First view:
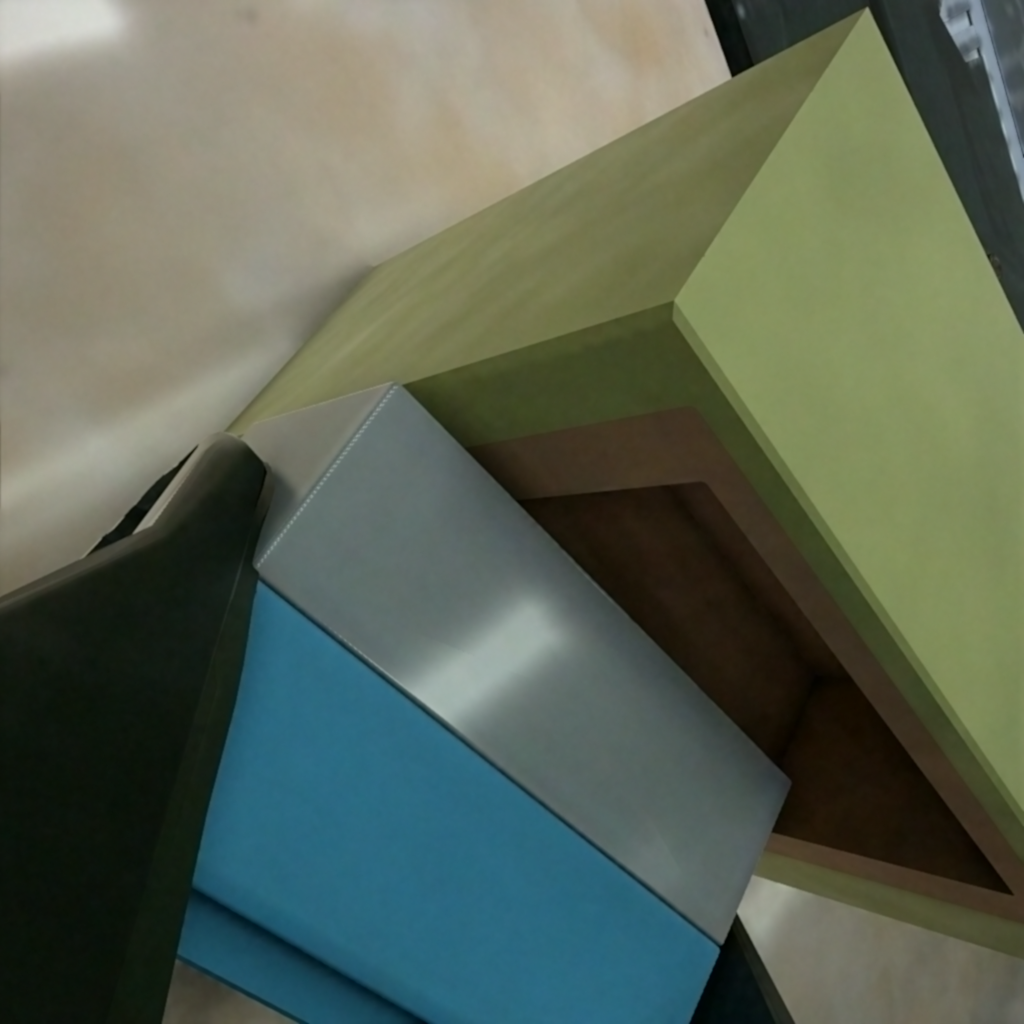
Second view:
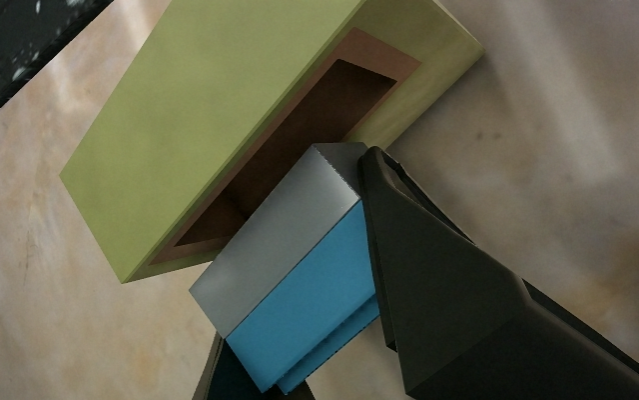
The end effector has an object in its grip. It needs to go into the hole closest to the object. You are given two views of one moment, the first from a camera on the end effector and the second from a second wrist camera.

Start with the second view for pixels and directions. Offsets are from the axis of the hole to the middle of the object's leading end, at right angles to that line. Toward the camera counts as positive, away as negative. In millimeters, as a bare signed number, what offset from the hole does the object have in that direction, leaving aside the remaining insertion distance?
-22

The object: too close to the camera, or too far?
Too far

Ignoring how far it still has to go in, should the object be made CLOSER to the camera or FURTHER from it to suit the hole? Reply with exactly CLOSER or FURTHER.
CLOSER

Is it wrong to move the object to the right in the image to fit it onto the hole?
No

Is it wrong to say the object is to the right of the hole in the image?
Yes

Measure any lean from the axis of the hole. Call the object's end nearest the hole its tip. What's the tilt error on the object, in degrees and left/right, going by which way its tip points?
3° left

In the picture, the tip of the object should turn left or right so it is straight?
right
